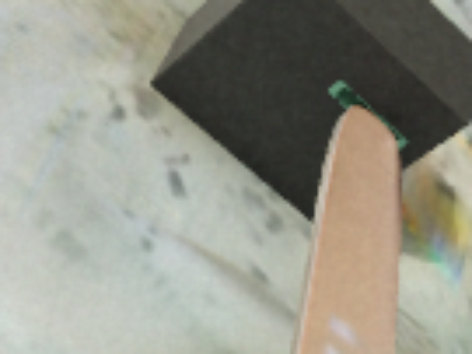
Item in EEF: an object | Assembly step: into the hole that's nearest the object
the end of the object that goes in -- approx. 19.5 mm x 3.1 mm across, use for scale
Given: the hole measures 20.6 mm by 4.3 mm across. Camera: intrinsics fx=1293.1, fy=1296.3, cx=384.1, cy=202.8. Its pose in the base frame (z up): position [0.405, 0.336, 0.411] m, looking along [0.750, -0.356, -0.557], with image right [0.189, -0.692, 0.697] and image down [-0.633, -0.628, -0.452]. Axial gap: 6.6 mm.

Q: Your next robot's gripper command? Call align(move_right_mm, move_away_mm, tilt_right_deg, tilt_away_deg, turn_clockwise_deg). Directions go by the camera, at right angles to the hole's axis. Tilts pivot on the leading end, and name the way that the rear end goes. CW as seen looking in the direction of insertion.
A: align(-1.1, 4.1, -5, 14, 4)
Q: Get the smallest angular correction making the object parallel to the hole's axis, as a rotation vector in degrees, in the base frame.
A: [0, -15, 2]
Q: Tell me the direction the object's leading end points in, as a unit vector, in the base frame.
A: [0.97, -0.04, -0.25]
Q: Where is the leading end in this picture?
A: [371, 121]
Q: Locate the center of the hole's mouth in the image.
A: [368, 116]
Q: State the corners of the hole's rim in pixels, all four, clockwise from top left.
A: [333, 94], [344, 86], [401, 138], [390, 146]
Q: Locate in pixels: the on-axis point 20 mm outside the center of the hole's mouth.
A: [351, 164]
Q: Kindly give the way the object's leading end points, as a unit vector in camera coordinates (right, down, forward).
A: [0.04, -0.47, 0.88]
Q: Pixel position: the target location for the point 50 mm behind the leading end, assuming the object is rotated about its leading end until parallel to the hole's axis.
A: [327, 253]
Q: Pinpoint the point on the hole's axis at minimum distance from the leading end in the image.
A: [362, 131]
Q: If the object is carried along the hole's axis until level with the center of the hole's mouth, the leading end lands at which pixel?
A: [376, 105]
